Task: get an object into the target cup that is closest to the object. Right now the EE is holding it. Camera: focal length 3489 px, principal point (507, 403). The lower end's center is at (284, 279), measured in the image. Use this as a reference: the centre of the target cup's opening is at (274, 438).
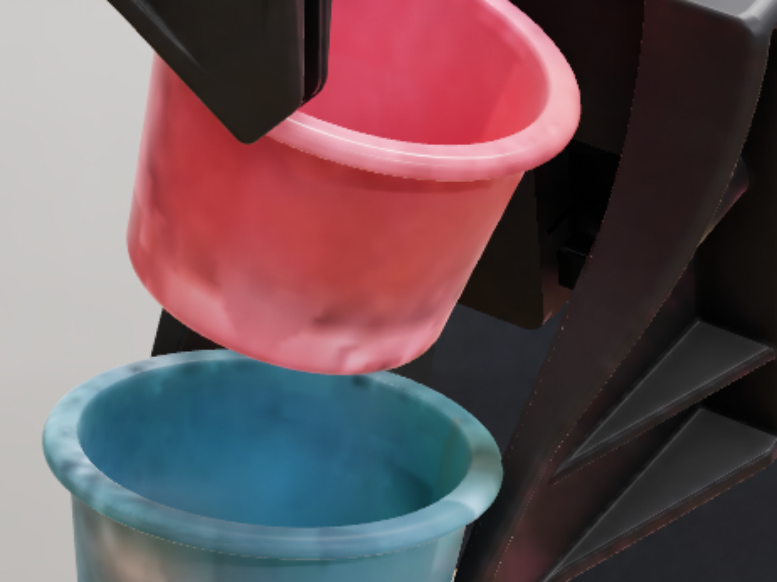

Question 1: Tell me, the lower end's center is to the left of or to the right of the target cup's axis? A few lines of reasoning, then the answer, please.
Lower end at (284, 279), target cup at (274, 438)
Gap along the axis ≈ 29.4 mm
Pushed straight in, it lands at (269, 445)
Its miss has a component of 4.3 px to the left
Scale that way ≈ 6.09 px/mm
Offset = 4.3 / 6.09 = 0.7 mm
=> left
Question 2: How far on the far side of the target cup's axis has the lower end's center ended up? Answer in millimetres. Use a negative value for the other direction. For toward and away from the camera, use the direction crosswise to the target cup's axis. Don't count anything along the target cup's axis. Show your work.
Lower end at (284, 279), target cup at (274, 438)
Gap along the axis ≈ 29.4 mm
Pushed straight in, it lands at (269, 445)
Its miss has a component of 7.0 px nearer to the camera
Scale that way ≈ 2.55 px/mm
Offset = 7.0 / 2.55 = 2.7 mm
=> -2.7
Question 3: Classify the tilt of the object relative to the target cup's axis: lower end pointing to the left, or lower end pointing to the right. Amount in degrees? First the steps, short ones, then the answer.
Lower end at (284, 279)
30 mm back along its center line: (335, 123)
If it were straight, that would be at (300, 103)
The difference has a component of 36.4 px to the right
At about 6.39 px/mm, that's 36.4 / 6.39 = 5.7 mm
Its rear end leans asin(5.7 / 30) = 11° that way, so its lower end points to the left
=> left, 11 degrees
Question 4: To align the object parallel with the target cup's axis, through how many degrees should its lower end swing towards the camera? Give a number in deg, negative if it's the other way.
10
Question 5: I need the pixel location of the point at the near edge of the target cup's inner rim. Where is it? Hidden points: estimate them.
(266, 525)
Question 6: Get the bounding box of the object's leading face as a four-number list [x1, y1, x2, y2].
[124, 187, 442, 378]
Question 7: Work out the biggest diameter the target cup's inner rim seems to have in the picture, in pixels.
393 px
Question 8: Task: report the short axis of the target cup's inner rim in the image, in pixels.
165 px
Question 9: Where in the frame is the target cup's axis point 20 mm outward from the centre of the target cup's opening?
(285, 327)
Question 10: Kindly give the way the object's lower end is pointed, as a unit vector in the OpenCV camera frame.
[-0.30, 0.79, 0.53]
